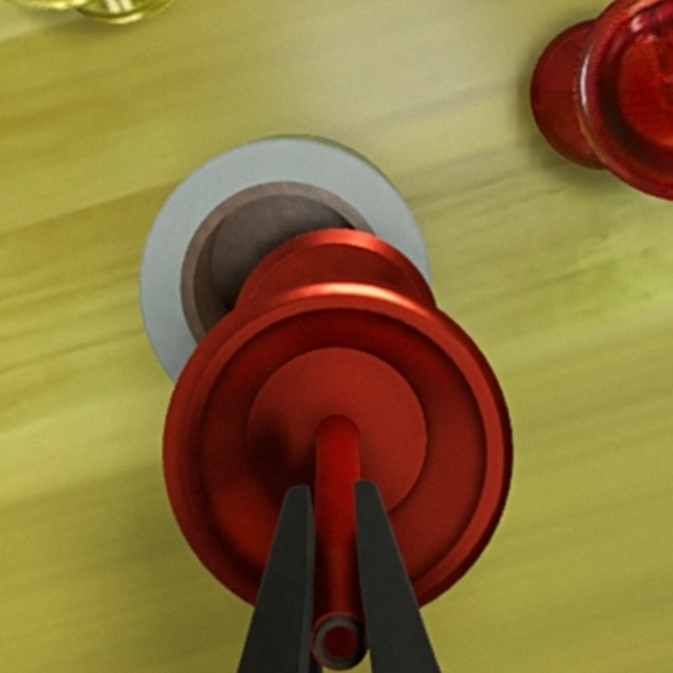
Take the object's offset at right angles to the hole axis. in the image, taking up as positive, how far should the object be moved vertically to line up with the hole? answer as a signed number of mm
+6 mm

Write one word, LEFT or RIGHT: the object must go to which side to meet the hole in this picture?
LEFT

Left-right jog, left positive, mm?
19 mm

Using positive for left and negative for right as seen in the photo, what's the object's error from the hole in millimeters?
-19 mm
